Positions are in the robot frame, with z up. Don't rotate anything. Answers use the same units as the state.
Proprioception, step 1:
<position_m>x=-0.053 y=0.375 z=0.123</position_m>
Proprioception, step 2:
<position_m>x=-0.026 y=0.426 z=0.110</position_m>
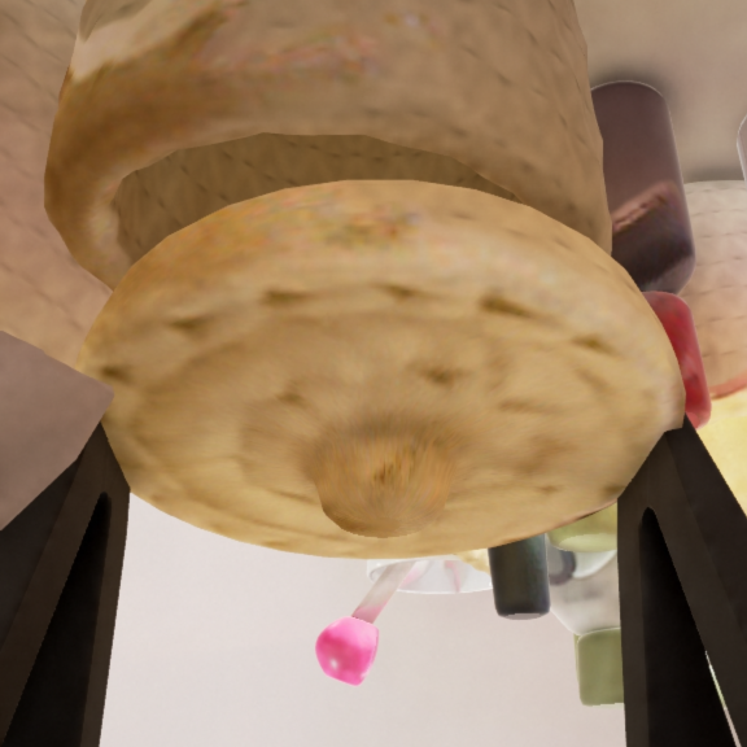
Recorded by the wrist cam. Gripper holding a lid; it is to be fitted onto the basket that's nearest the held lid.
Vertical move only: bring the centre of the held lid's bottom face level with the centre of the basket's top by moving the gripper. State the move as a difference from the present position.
x=0.000 y=0.000 z=-0.014

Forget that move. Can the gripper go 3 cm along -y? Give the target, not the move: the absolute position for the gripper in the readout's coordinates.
x=-0.026 y=0.396 z=0.110
